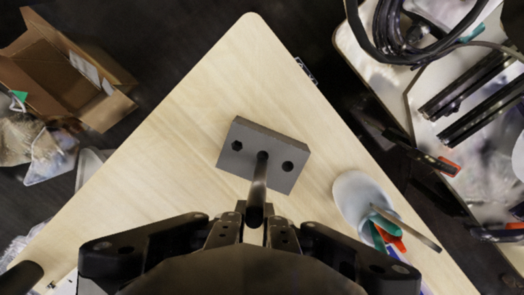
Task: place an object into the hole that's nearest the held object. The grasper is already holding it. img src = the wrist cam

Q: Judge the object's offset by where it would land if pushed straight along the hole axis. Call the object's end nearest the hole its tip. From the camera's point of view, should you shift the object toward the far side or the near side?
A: The near side
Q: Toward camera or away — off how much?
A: 7.1 mm away from the camera.
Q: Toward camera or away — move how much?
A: 7.1 mm toward the camera.
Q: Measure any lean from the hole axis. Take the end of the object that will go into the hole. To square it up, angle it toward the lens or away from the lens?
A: Toward the lens
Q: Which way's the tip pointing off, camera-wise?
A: Away from the camera.
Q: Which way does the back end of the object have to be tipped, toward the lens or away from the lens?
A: Away from the lens
